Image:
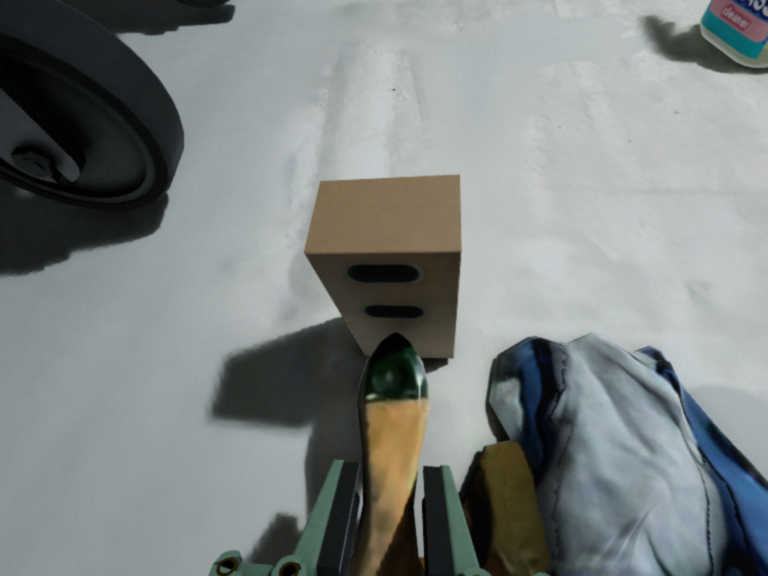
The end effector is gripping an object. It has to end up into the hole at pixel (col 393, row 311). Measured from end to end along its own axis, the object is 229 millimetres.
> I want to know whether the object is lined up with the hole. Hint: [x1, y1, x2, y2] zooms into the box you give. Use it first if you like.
[180, 216, 540, 576]
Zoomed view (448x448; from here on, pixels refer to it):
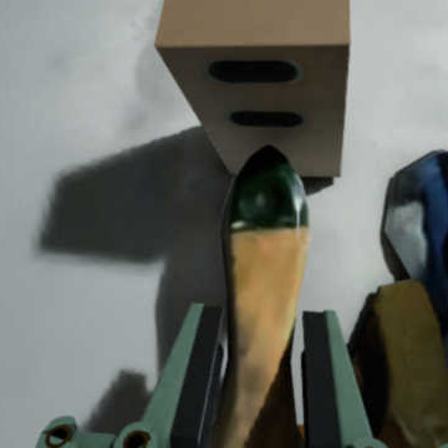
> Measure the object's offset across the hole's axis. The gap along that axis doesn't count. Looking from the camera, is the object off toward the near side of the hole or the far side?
Far side
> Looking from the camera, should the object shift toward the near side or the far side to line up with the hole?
Near side
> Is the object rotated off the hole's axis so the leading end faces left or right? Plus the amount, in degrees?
Left, 2°
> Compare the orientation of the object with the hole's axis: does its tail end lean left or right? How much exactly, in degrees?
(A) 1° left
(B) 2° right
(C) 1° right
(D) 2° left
B
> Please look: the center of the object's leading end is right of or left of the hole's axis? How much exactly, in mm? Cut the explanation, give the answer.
Right, 2 mm
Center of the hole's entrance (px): (265, 119)
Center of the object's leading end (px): (268, 146)
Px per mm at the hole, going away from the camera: 1.0
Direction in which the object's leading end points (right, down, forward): [0.06, -0.88, 0.46]
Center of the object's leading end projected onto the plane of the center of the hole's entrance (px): (269, 137)
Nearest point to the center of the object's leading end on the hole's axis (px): (265, 128)
